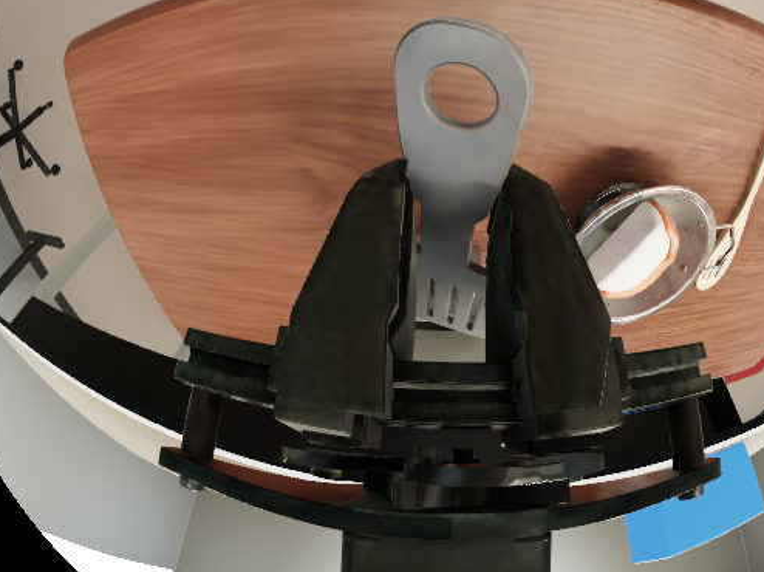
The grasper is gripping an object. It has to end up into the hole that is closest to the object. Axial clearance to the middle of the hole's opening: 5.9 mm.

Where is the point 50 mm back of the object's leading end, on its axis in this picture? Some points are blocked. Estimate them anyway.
[447, 234]

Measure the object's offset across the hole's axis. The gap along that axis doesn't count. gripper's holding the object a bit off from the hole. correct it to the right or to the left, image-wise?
to the left

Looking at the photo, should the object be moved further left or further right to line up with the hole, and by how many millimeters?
Further left, 7.1 mm

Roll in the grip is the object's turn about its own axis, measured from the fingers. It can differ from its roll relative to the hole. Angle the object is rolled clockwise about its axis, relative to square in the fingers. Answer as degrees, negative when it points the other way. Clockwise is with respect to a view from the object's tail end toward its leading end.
20

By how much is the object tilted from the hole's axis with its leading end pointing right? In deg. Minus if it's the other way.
-2

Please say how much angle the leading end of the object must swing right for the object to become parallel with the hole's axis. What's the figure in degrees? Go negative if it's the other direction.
2

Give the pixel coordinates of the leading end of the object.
[439, 322]

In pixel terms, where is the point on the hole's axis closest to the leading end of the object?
[419, 320]

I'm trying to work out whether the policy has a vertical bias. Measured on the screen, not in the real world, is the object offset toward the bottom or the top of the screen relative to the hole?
Bottom

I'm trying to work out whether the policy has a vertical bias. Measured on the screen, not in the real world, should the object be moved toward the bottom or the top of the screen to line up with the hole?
Top

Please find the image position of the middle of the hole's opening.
[420, 321]

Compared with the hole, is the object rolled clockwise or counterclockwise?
clockwise

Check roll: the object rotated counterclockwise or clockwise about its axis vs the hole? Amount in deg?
clockwise, 20°

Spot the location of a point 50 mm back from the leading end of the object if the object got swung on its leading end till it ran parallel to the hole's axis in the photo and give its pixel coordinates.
[439, 299]

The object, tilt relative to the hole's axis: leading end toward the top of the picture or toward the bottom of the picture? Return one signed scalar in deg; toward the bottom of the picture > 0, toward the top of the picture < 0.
19

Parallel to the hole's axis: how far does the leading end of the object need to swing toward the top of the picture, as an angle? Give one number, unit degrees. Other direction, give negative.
19
